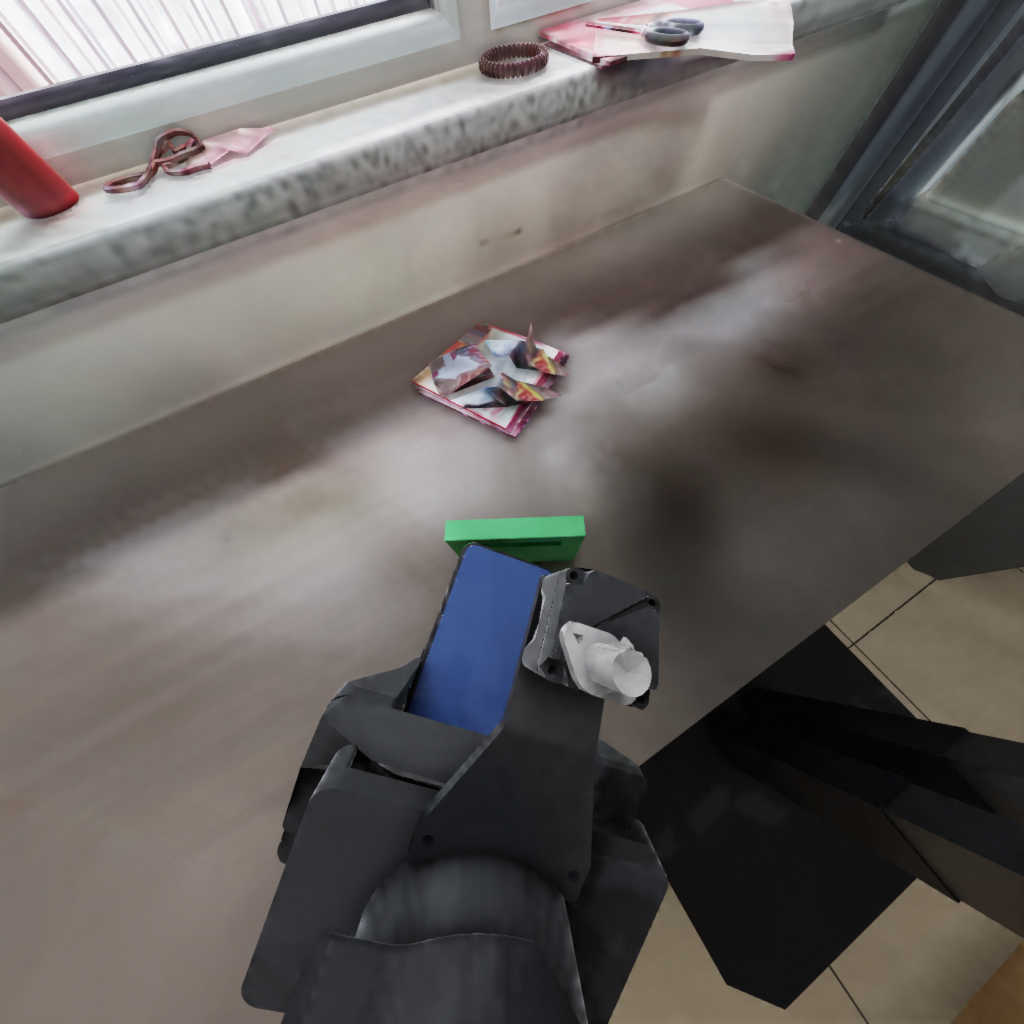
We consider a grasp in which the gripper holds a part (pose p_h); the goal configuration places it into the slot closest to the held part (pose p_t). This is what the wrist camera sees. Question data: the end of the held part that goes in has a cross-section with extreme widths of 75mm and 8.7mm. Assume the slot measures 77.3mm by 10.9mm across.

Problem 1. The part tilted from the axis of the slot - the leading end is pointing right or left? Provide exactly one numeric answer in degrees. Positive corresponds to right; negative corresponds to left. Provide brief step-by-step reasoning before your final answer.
Leading end at [512, 556]
50 mm back along its center line: [494, 622]
If it were straight, that would be at [513, 626]
The difference has a component of 18.1 px left
At about 1.45 px/mm, that's 18.1 / 1.45 = 12.5 mm
Its back end leans asin(12.5 / 50) = 14° that way, so its leading end points right
Final answer: 14
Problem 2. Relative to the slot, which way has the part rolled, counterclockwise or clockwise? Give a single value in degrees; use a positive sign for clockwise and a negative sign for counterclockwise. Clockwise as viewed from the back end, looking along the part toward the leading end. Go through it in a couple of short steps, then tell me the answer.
Across its leading end, its midline runs from [471, 541] to [552, 570]
Matched to the slot, that would run from [471, 548] to [555, 565]
So it's rolled about 19° clockwise
Final answer: 19
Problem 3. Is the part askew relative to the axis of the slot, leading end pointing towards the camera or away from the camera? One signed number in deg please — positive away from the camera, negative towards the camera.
10
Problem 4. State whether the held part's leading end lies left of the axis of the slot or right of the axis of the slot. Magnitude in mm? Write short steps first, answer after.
Leading end at [512, 556], slot at [515, 544]
Gap along the axis ≈ 11.8 mm
Pushed straight in, it lands at [512, 541]
Its miss has a component of 3.6 px left
Scale that way ≈ 1.26 px/mm
Offset = 3.6 / 1.26 = 2.9 mm
Final answer: 2.9 mm left
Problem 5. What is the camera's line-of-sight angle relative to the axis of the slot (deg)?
73
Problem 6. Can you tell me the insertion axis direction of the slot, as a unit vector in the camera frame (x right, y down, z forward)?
[-0.01, -0.92, 0.40]
